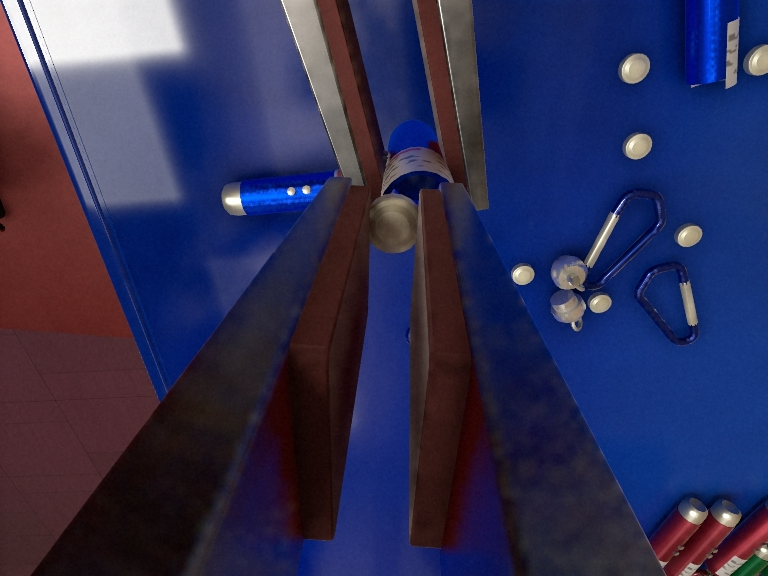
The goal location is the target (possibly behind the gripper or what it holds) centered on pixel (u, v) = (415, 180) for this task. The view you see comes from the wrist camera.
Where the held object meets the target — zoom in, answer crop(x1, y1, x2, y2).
crop(340, 120, 470, 250)
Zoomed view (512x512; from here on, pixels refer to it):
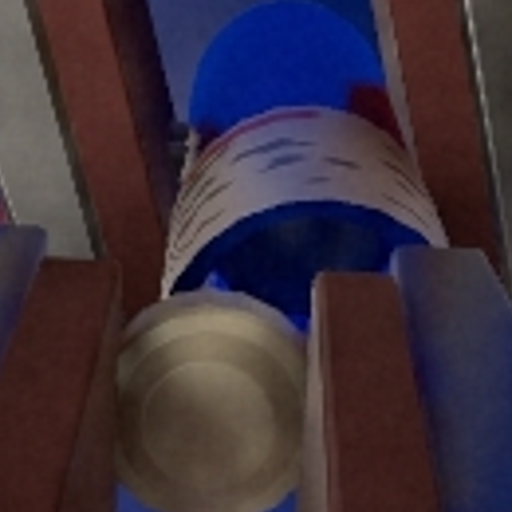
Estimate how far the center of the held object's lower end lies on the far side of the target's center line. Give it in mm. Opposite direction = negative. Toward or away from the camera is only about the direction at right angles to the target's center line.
0
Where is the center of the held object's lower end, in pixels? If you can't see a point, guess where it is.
[211, 396]
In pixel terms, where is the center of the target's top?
[296, 239]
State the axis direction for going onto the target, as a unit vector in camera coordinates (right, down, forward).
[0.04, -0.49, 0.87]
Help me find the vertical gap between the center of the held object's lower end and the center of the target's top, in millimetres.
23 mm
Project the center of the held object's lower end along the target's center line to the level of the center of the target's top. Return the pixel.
[221, 231]
